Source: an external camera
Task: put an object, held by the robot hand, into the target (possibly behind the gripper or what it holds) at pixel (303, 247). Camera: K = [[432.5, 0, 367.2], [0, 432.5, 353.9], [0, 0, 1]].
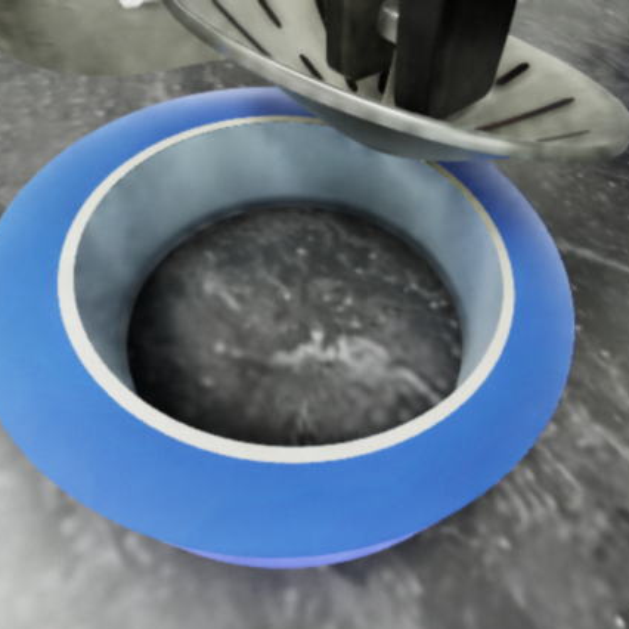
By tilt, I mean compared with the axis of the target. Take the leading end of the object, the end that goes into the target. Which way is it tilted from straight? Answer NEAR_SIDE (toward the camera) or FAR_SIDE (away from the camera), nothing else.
NEAR_SIDE

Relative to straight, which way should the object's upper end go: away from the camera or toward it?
Its upper end should go toward the camera.

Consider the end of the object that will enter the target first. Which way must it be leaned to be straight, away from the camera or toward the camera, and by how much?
Away from the camera, 12°

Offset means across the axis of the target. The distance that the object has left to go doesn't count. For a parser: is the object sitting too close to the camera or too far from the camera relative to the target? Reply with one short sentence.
It is too far from the camera.

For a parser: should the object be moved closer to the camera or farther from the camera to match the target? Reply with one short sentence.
It should be moved closer to the camera.

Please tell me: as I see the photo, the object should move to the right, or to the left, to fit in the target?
To the left

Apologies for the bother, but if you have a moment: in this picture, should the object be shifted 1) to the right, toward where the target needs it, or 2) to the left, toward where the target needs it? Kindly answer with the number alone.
2

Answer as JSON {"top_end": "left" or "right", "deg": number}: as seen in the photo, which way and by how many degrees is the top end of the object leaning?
{"top_end": "right", "deg": 6}

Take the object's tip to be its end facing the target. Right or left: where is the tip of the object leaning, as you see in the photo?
left
